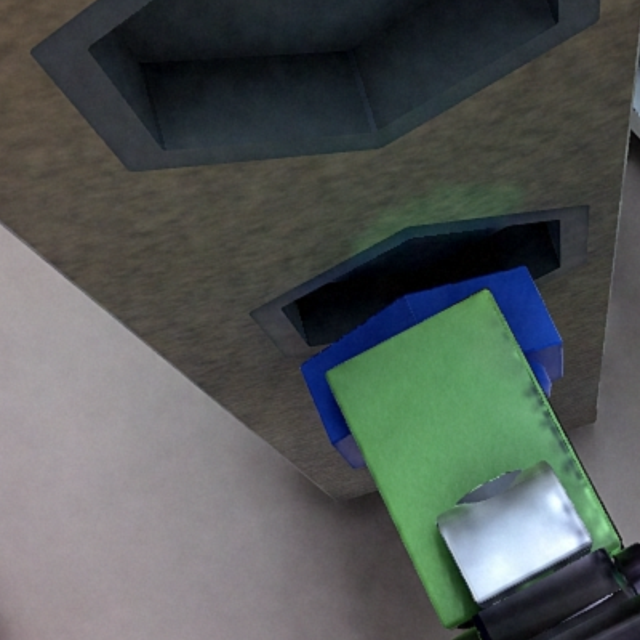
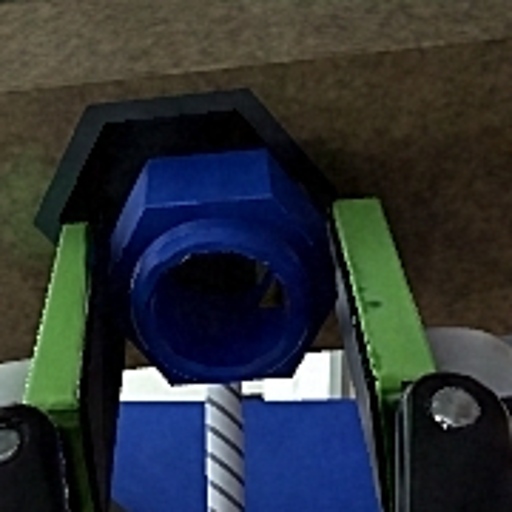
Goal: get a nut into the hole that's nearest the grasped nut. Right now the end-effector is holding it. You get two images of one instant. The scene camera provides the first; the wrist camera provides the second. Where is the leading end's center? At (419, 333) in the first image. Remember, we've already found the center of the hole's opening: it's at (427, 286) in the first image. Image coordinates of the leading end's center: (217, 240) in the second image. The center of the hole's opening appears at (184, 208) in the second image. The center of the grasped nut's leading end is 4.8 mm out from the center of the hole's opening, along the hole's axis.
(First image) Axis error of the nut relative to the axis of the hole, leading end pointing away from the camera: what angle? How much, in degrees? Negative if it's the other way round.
1
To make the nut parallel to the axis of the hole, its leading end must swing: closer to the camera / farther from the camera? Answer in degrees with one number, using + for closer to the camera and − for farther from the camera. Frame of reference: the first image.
1
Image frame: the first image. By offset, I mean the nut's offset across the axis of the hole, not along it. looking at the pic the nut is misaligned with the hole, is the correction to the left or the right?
to the right
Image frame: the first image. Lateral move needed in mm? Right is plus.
3.1 mm
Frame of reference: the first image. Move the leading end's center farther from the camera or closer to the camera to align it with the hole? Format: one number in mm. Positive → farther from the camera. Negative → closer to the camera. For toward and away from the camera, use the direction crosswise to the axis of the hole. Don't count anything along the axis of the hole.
-5.3
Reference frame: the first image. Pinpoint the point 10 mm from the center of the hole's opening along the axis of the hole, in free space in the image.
(448, 352)
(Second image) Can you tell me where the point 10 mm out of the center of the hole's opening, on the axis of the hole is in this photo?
(185, 254)
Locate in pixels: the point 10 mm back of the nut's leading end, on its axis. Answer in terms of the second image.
(219, 285)
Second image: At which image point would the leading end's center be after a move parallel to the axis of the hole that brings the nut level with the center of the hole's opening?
(216, 219)
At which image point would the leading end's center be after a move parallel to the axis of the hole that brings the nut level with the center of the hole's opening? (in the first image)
(410, 303)
